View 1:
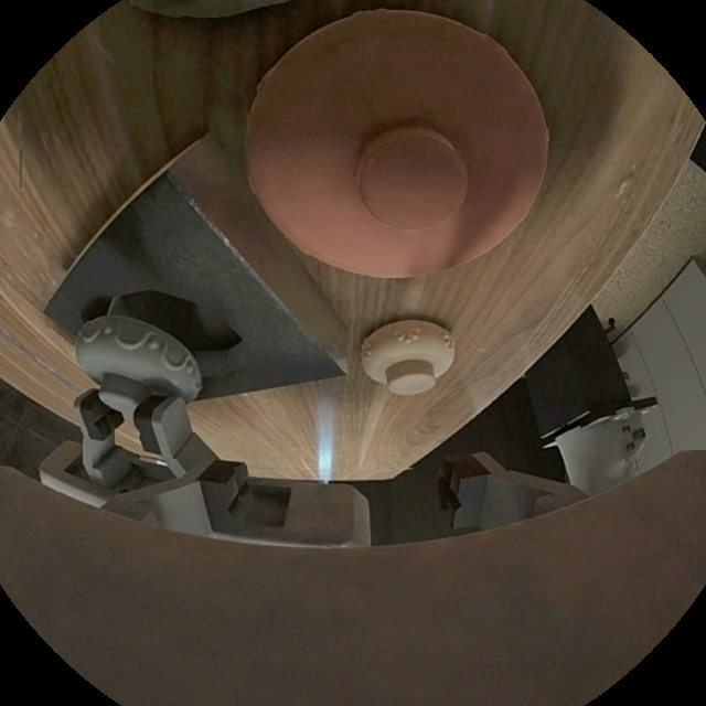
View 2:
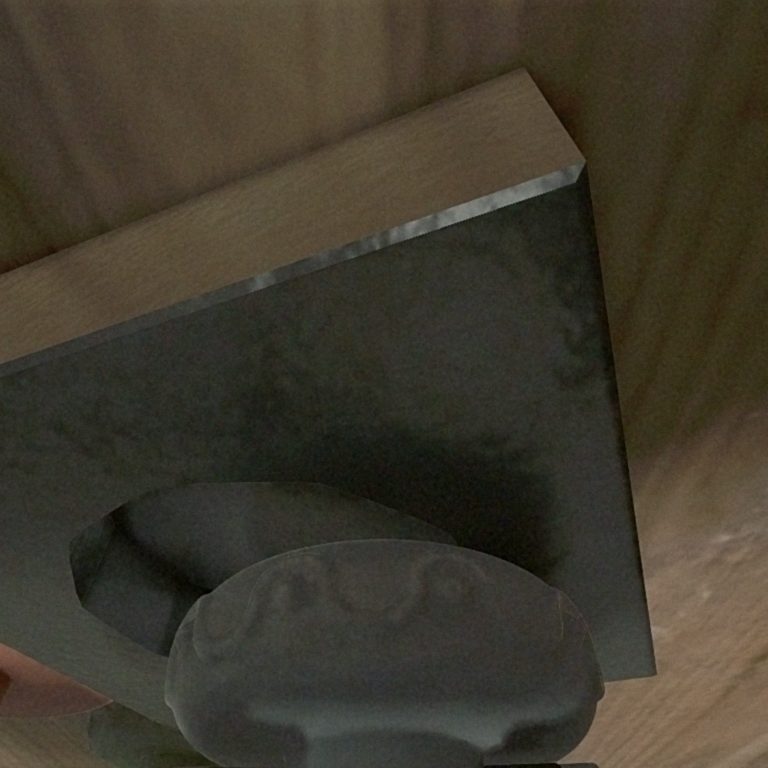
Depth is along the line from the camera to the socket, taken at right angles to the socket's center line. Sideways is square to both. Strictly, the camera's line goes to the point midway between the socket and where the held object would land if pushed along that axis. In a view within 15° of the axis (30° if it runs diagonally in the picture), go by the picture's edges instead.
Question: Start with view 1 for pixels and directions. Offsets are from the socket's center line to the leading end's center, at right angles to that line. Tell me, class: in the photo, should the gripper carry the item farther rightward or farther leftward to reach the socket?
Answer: It should carry it farther rightward.
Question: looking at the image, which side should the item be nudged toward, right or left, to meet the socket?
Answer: right
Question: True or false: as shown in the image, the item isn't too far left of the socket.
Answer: False
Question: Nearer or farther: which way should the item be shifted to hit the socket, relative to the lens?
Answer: Nearer
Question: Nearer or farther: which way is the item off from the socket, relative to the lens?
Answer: Farther
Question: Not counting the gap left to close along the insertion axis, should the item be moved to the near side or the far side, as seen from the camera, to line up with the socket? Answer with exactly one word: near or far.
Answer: near
